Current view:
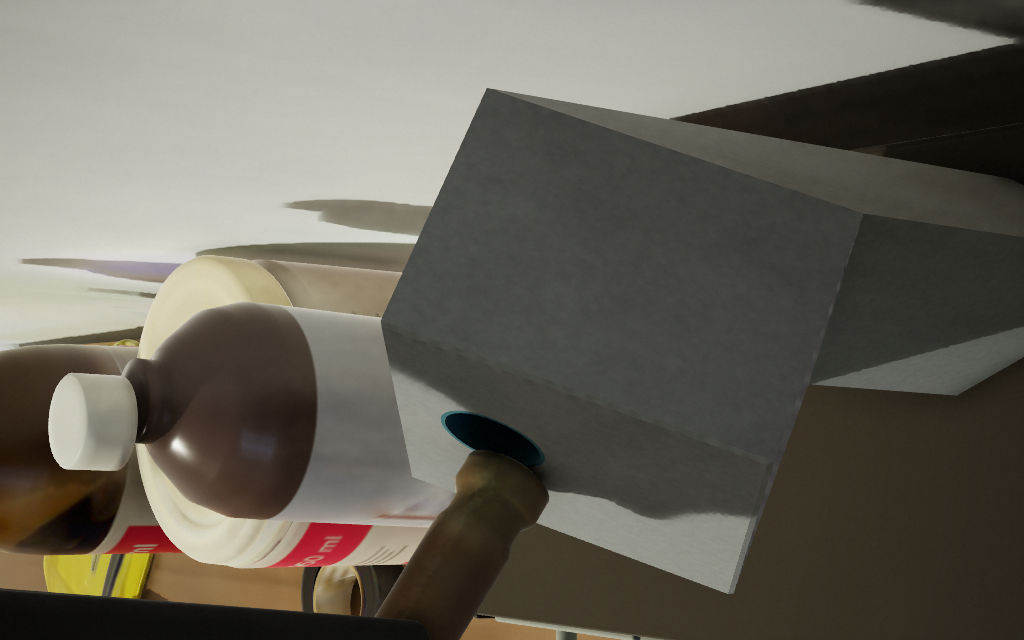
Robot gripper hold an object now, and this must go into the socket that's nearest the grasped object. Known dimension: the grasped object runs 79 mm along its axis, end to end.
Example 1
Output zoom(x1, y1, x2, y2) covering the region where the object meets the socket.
zoom(300, 240, 700, 640)
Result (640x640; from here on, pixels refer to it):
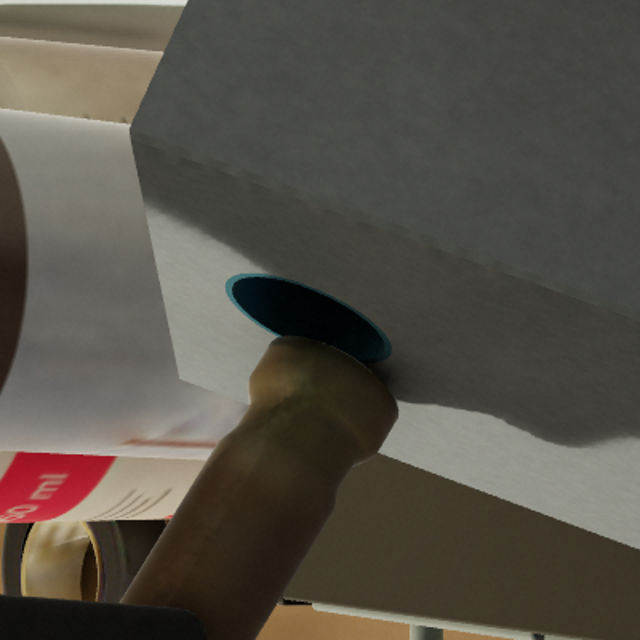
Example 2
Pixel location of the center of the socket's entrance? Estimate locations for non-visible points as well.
(307, 319)
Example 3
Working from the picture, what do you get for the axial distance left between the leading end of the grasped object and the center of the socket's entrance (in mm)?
1.2
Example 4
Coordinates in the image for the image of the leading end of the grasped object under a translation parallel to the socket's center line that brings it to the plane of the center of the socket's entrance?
(343, 360)
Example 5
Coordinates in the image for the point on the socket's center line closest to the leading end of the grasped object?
(302, 330)
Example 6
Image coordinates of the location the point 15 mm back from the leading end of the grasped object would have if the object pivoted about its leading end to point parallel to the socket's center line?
(279, 516)
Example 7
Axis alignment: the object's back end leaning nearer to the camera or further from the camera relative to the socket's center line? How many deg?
6° nearer
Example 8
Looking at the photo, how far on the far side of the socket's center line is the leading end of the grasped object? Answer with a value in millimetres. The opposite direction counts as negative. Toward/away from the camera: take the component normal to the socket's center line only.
7.6
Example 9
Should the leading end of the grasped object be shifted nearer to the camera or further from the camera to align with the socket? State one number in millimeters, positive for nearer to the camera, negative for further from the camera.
7.6
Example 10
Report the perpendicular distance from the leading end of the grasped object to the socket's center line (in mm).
8.9
